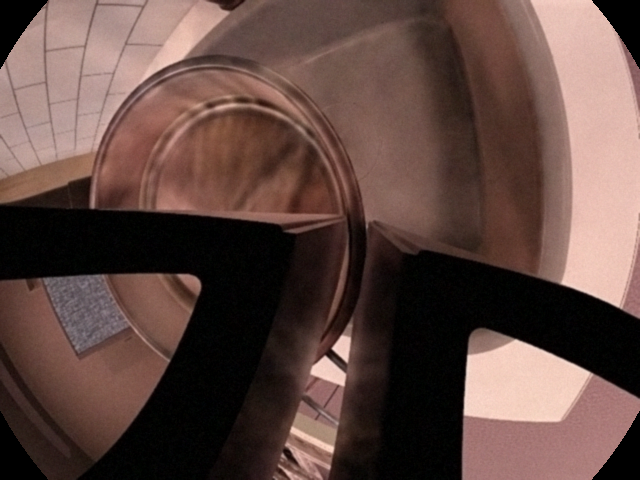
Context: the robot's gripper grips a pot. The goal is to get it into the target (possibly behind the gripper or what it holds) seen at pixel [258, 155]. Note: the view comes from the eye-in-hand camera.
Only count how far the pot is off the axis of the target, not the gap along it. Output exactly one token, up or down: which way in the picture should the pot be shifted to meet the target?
up
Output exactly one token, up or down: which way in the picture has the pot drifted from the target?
down
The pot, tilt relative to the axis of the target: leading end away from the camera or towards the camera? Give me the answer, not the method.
Away
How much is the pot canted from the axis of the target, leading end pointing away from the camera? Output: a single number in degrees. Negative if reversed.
24
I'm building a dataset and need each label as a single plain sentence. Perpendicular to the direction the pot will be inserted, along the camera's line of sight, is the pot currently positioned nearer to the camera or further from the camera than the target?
It is positioned nearer to the camera.
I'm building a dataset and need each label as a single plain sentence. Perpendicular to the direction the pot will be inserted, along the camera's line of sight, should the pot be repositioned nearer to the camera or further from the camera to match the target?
It should be repositioned further from the camera.
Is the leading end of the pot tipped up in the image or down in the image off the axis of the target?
Down
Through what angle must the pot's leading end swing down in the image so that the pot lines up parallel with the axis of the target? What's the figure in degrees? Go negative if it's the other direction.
-3
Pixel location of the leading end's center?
[228, 221]
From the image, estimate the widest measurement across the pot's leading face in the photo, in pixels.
223 px
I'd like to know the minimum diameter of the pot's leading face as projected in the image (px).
193 px
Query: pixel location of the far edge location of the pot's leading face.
[153, 232]
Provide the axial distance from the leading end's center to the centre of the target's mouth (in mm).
30.4 mm
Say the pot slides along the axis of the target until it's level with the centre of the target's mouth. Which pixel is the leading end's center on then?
[283, 204]
